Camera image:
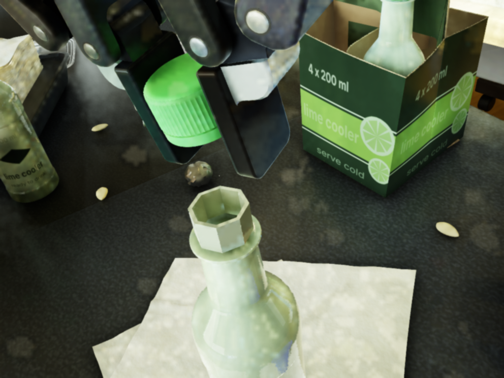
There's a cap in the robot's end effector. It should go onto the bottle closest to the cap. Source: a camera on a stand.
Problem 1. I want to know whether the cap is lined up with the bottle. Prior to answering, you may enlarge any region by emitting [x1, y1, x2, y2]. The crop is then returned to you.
[110, 0, 370, 260]
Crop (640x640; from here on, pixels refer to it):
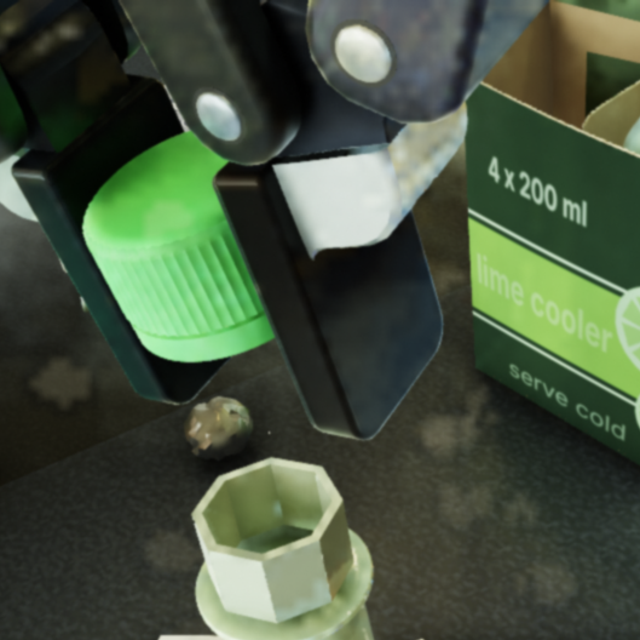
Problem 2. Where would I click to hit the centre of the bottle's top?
(265, 506)
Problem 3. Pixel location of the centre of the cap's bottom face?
(237, 290)
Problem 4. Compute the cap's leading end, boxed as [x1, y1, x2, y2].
[137, 225, 340, 362]
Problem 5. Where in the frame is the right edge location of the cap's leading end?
(338, 250)
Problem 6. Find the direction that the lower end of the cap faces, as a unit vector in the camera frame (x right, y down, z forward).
[0.31, 0.69, 0.65]
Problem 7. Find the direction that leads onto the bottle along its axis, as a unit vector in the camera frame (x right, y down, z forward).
[0.12, 0.75, 0.65]
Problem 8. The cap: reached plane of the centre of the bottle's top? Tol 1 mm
no
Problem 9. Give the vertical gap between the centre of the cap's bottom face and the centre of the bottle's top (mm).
33.8 mm
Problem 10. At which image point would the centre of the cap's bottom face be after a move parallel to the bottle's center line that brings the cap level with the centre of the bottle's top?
(281, 497)
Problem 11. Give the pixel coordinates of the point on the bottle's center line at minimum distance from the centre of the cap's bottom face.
(218, 299)
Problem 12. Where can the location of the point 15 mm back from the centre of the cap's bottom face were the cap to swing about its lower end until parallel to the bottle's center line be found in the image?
(213, 176)
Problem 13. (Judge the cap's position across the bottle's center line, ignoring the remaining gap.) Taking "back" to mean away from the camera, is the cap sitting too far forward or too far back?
too far back
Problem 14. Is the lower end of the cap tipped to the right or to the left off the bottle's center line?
right
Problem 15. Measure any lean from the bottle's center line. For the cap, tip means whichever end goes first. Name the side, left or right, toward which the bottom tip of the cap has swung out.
right
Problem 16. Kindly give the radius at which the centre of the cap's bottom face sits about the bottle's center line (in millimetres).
2.7 mm
